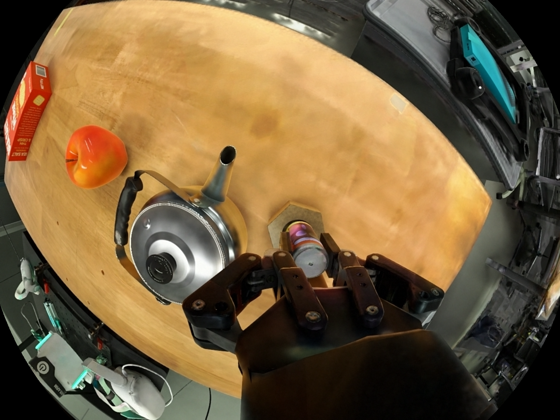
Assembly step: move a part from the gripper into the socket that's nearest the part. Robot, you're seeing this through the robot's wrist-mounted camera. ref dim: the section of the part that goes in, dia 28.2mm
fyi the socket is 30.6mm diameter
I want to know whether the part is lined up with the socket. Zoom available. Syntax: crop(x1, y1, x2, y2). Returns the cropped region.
crop(250, 210, 350, 310)
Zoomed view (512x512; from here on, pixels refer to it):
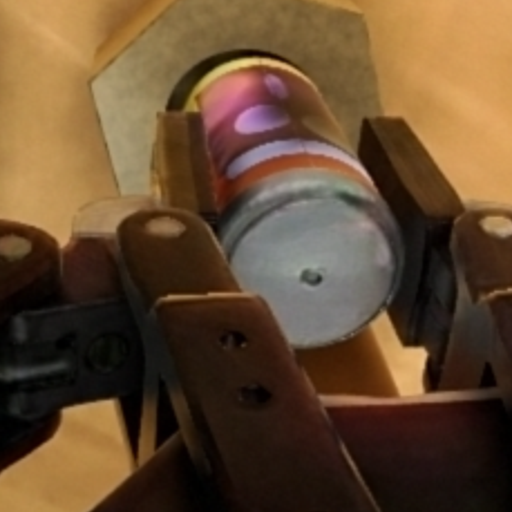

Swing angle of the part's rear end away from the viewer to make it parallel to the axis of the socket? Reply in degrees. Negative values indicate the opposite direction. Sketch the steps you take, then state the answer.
If it were straight, the part would be seen about 18° from end-on
It's seen about 24° from end-on
Its rear end leans 24 - 18 = 6° away from the viewer, so its leading end points toward the viewer
Answer: -6

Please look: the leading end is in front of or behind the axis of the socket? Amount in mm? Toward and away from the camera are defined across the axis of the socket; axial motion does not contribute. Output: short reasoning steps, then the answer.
Leading end at (253, 123), socket at (244, 126)
Gap along the axis ≈ 1.2 mm
Pushed straight in, it lands at (252, 121)
Its miss has a component of 2.3 px toward the viewer
Scale that way ≈ 5.02 px/mm
Offset = 2.3 / 5.02 = 0.5 mm
Answer: in front, 0.5 mm

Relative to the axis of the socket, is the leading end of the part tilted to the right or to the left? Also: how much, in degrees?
0°

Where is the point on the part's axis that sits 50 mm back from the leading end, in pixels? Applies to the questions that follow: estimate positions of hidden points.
(292, 258)

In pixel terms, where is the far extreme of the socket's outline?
(265, 198)

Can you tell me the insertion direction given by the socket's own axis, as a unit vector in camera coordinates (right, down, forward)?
[0.00, -0.18, 0.98]

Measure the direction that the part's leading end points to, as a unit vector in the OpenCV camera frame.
[-0.03, -0.28, 0.96]

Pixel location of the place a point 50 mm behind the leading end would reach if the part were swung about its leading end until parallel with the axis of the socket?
(283, 227)
